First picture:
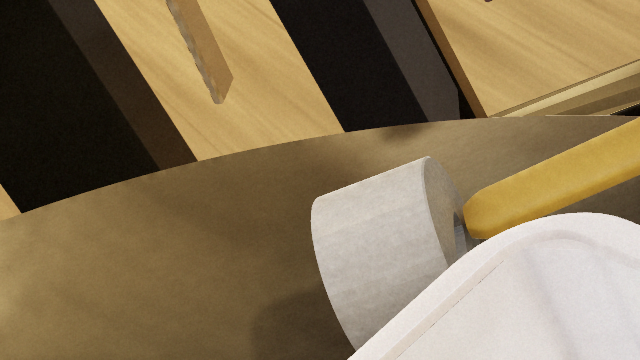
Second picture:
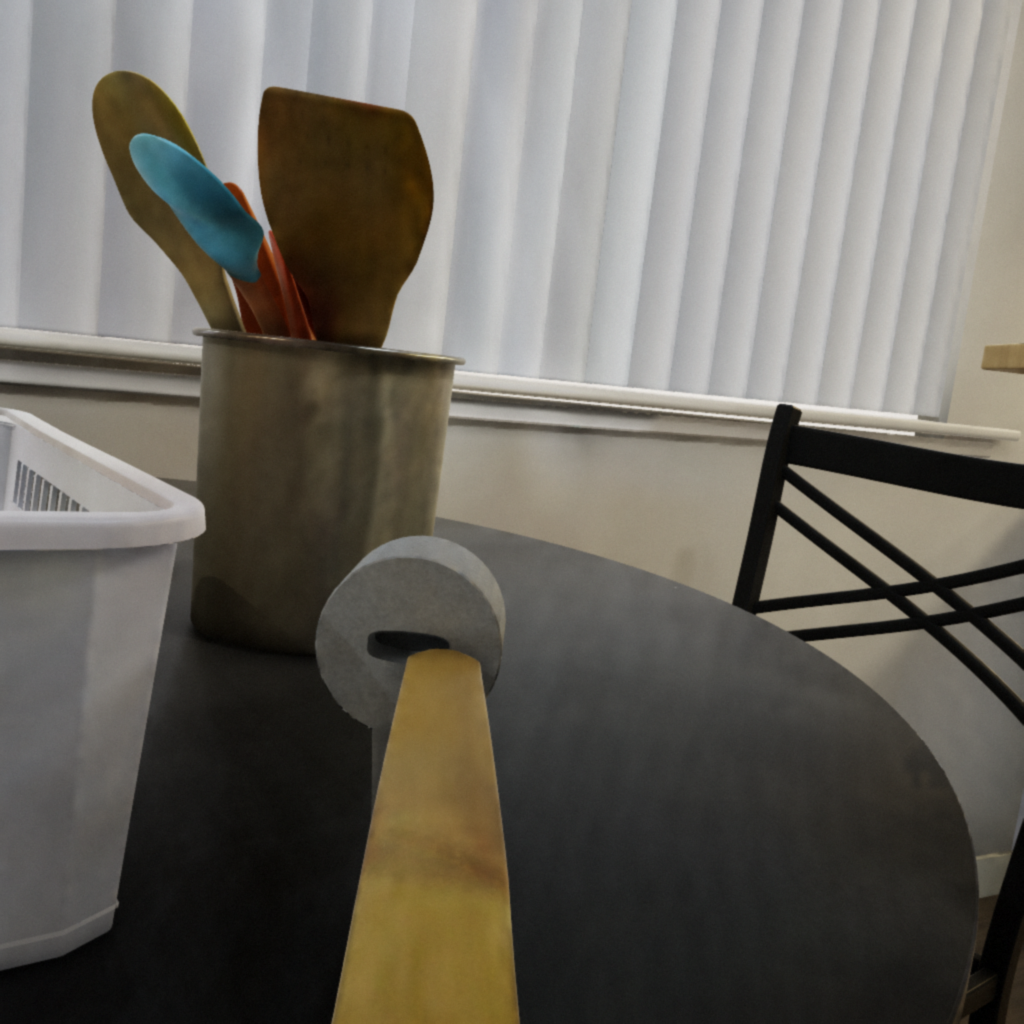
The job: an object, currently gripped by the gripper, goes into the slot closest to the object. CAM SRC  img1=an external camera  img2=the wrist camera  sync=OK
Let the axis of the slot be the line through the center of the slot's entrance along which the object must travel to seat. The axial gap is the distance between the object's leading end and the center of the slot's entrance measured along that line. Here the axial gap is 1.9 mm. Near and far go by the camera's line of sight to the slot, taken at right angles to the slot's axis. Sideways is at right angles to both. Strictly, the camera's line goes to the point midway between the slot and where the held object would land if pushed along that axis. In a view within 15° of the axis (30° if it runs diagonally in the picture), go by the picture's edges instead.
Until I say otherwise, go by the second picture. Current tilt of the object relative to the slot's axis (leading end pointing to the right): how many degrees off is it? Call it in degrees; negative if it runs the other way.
-4
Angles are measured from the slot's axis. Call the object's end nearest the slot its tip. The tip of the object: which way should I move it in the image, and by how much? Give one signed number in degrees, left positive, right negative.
-4°
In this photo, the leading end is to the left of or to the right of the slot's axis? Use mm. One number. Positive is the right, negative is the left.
+10.3
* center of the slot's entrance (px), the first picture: (460, 242)
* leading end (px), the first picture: (467, 222)
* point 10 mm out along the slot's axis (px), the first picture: (493, 230)
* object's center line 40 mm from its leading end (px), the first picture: (598, 168)
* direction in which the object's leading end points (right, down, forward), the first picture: [-0.90, 0.38, 0.21]
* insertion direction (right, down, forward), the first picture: [-0.90, 0.34, 0.27]
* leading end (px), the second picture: (443, 659)
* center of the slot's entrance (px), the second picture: (408, 648)
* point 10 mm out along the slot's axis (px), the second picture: (403, 658)
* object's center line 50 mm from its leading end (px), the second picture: (439, 724)
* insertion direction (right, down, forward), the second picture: [0.02, -0.14, 0.99]
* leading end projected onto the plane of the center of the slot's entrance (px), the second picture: (444, 657)
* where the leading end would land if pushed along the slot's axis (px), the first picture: (461, 224)
